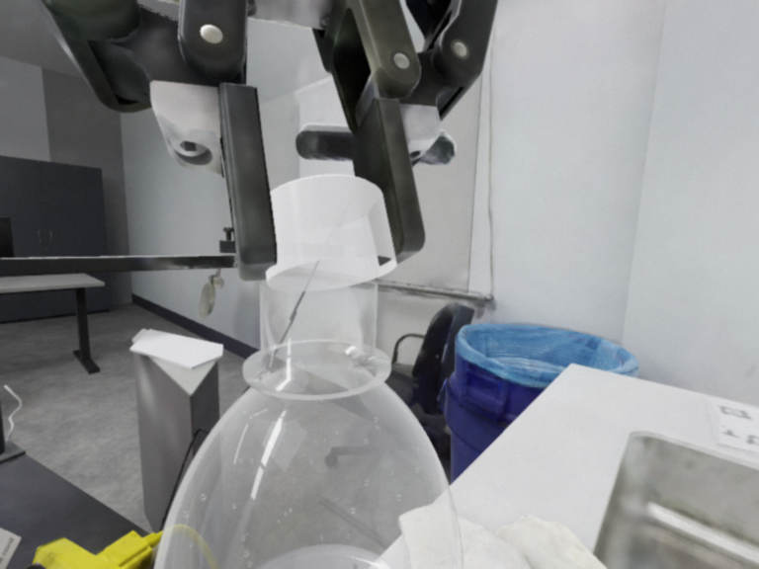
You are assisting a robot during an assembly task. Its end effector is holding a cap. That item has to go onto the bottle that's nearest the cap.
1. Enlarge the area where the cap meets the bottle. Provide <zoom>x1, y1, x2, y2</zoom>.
<zoom>190, 190, 480, 480</zoom>
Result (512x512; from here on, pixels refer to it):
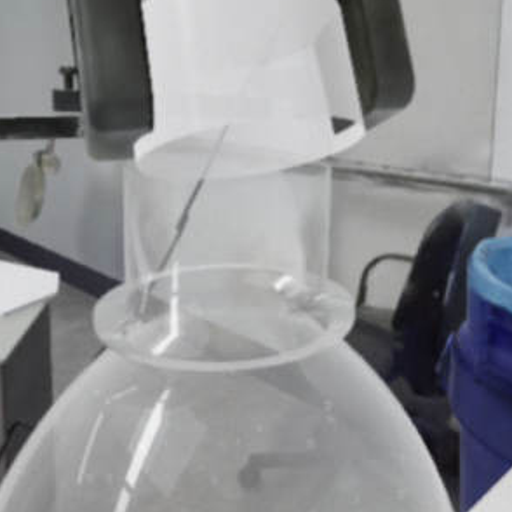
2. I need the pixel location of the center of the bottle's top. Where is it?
(228, 297)
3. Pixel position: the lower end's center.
(254, 152)
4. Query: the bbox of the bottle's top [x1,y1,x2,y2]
[93, 260, 355, 352]
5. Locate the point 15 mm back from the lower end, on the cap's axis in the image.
(236, 45)
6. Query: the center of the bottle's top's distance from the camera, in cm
8.4 cm
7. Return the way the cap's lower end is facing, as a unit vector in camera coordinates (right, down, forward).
[0.18, 0.97, -0.18]
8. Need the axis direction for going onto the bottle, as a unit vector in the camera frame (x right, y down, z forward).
[-0.03, 0.99, 0.14]
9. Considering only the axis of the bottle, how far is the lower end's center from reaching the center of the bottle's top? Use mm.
19 mm
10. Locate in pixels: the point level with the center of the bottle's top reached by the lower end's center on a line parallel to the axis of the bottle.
(252, 290)
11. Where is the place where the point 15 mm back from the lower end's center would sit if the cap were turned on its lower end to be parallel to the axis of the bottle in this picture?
(255, 35)
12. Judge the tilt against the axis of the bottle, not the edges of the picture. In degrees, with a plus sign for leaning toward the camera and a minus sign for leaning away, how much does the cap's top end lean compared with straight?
-20°
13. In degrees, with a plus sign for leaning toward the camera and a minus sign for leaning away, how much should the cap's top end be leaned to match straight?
+20°
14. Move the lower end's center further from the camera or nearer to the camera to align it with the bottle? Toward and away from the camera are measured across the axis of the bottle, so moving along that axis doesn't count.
nearer
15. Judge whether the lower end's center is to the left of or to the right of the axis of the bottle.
right
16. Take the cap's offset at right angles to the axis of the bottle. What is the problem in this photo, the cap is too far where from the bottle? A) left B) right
B
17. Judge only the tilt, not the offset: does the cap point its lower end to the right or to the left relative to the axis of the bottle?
right
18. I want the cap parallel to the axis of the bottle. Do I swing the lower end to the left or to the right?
left
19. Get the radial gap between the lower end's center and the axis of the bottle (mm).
4 mm
